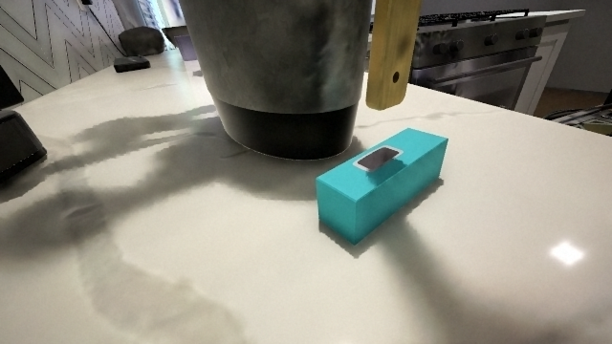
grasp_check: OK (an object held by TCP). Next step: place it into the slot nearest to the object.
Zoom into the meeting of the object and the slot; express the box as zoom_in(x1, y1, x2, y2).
zoom_in(240, 0, 500, 260)
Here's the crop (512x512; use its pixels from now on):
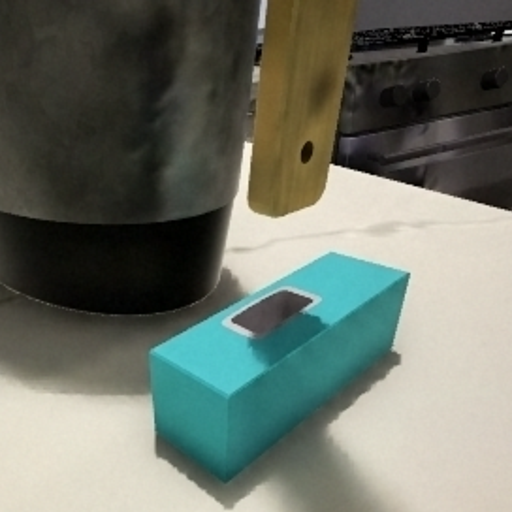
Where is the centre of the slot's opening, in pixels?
(271, 310)
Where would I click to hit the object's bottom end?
(283, 210)
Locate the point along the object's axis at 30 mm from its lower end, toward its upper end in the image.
(302, 71)
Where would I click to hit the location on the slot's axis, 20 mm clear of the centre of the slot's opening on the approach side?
(277, 243)
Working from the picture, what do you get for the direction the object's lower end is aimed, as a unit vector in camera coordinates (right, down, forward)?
[0.04, 0.85, 0.52]
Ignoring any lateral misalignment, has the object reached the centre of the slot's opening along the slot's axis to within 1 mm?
no
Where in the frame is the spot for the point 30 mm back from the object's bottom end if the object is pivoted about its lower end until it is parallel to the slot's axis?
(295, 72)
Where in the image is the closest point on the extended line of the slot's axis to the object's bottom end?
(280, 208)
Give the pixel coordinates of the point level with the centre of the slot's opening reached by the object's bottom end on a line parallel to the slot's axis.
(274, 312)
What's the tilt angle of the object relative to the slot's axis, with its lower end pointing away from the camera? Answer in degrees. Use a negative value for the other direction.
-2
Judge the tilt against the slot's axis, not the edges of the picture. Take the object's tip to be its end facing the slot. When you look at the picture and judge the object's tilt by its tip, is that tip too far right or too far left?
The tip is too far left.
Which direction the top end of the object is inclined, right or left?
It is inclined to the right.
